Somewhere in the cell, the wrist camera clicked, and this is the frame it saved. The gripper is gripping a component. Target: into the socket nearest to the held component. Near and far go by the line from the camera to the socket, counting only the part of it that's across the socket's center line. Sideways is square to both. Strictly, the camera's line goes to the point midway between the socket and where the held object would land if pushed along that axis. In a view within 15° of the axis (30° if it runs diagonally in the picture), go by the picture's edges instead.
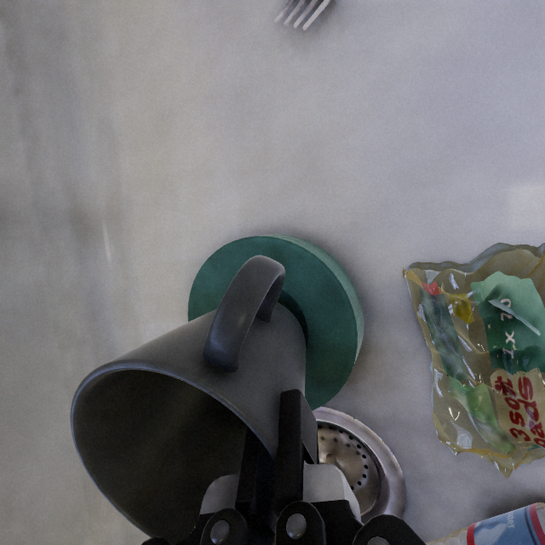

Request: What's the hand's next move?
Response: Tilt the component's back end 11° up in the image, pivoting on its leading end. Shift the component 3.6 mm up in the image and 0.8 mm away from the camera. Then push it straight in.
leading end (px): (261, 336)
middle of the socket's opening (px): (262, 329)
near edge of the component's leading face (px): (293, 313)
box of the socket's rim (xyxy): [222, 282, 307, 373]
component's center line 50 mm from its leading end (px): (228, 386)
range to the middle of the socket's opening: 21.4 cm
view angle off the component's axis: 36°
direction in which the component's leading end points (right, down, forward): [0.30, -0.31, 0.90]
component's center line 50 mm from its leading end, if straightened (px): (218, 370)
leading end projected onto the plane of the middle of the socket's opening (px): (266, 332)
